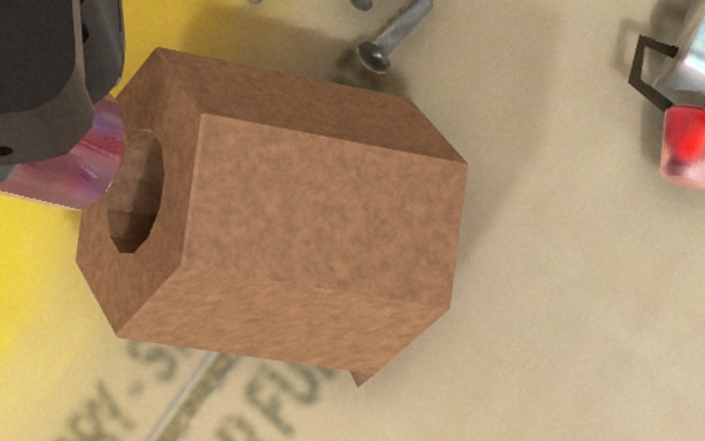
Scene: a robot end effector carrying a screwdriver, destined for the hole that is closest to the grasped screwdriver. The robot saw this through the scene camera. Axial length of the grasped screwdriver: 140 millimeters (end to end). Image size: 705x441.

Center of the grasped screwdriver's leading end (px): (103, 153)
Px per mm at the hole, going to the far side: 2.5
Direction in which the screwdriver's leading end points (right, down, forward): [0.76, 0.19, 0.62]
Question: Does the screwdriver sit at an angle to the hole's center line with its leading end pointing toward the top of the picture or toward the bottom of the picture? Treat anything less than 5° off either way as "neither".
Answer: neither
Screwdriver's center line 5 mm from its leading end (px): (79, 147)
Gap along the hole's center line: 9 mm
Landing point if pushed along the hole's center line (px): (154, 162)
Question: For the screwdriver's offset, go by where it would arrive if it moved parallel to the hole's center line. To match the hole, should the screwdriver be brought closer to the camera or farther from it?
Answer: Farther
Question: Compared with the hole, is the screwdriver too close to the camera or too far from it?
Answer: Too close
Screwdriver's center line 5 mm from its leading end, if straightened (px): (75, 148)
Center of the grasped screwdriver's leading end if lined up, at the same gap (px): (84, 182)
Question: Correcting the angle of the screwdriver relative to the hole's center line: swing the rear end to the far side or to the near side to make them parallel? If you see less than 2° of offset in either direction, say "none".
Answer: Far side
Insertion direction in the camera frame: [0.89, 0.15, 0.43]
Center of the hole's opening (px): (135, 191)
